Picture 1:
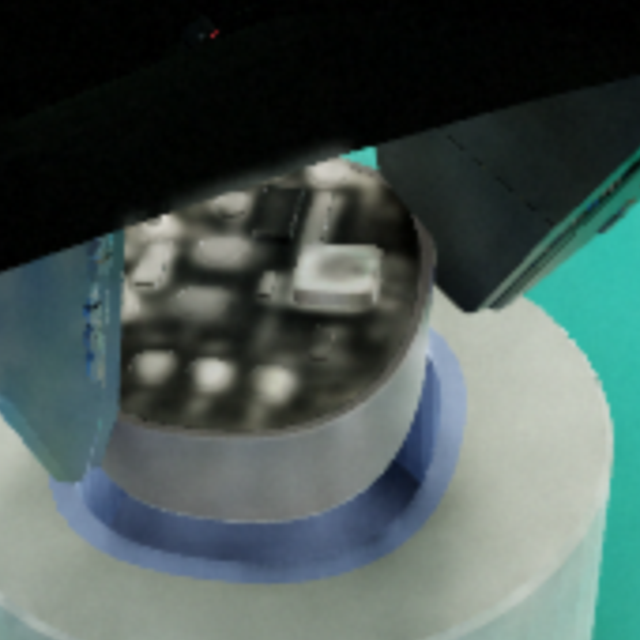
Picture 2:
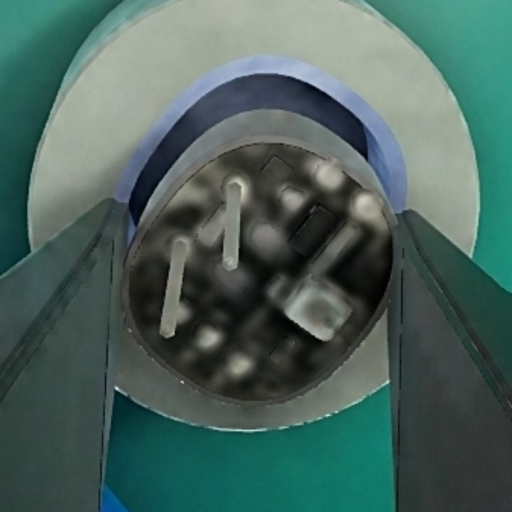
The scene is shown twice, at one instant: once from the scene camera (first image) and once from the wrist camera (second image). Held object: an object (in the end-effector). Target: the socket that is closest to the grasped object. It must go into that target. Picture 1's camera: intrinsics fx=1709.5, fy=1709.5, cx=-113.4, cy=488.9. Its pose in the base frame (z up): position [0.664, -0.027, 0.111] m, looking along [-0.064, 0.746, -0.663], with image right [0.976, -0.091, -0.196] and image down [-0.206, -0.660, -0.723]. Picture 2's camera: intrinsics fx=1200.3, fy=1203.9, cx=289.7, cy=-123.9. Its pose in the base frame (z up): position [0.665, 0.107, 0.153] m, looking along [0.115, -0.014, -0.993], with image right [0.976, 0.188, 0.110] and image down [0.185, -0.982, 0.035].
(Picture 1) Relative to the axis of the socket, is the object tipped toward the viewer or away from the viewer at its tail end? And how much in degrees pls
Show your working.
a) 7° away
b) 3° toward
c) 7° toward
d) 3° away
Leading end at (254, 385)
10 mm back along its center line: (242, 288)
If it were straight, that would be at (247, 274)
The difference has a component of 11.8 px toward the viewer
At about 8.75 px/mm, that's 11.8 / 8.75 = 1.3 mm
Its tail end leans asin(1.3 / 10) = 7° that way, so its leading end points away from the viewer
So: c

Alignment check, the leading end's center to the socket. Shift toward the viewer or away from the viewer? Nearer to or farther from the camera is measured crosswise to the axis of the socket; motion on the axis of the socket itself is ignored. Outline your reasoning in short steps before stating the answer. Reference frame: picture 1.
Picture 1: leading end at (254, 385), socket at (254, 422)
Picture 2: leading end at (261, 227), socket at (258, 209)
Let g be the gap along the axis, d the offset away from picture 1's camera, and s the offset to the right in picture 1
s ≈ 0.2 mm
In picture 1 it looks 2.7 mm out along the axis: 0.75 g + 0.66 d = 2.7
In picture 2 it looks 1.9 mm out along the axis: 0.31 g - 0.75 d + 0.58 s = 1.9
Solving: g = 4.2 mm, d = -0.7 mm
So: Away

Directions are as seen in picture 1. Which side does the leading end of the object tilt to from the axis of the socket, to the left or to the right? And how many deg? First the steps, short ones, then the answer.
Leading end at (254, 385)
10 mm back along its center line: (242, 288)
If it were straight, that would be at (247, 274)
The difference has a component of 5.7 px to the left
At about 14.87 px/mm, that's 5.7 / 14.87 = 0.4 mm
Its tail end leans asin(0.4 / 10) = 2° that way, so its leading end points to the right
So: 2° right
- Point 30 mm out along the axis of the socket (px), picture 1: (229, 66)
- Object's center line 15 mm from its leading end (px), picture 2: (261, 297)
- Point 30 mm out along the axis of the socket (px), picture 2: (288, 320)
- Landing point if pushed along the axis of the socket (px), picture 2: (258, 215)
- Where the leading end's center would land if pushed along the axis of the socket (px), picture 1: (257, 427)
